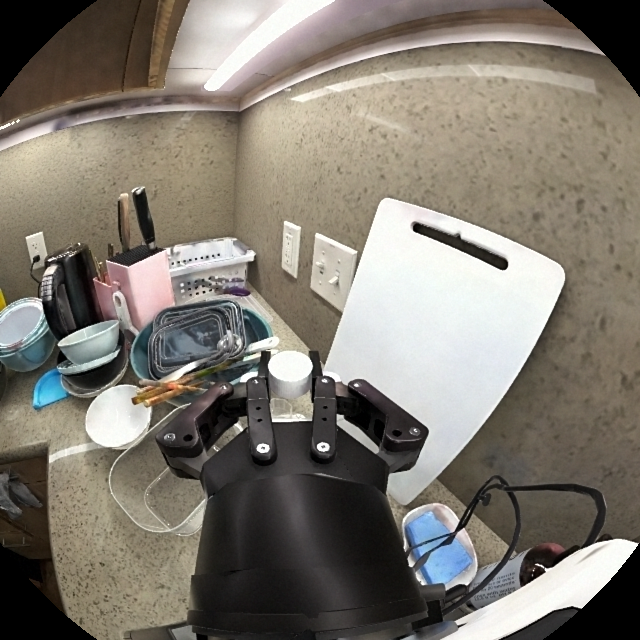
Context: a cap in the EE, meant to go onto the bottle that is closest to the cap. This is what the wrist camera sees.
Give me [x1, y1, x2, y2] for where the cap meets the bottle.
[220, 350, 330, 460]
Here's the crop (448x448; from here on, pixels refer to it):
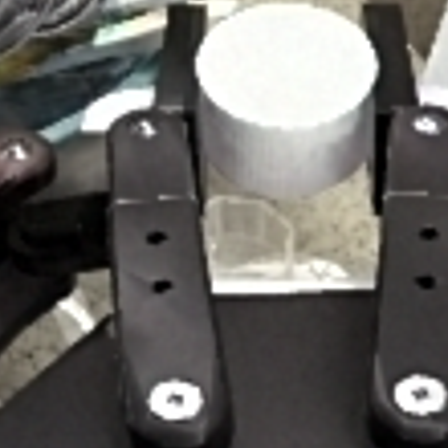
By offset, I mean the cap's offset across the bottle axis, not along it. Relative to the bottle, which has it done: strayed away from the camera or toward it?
toward
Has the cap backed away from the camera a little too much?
No
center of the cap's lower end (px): [286, 130]
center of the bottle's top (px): [234, 241]
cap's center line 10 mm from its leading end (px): [286, 90]
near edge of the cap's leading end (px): [287, 198]
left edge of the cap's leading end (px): [199, 129]
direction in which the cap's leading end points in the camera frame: [-0.07, 0.83, 0.56]
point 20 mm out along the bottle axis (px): [234, 174]
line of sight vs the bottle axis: 38°
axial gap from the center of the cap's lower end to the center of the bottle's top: 34.6 mm
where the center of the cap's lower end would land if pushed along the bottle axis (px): [281, 251]
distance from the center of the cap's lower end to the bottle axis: 9.5 mm
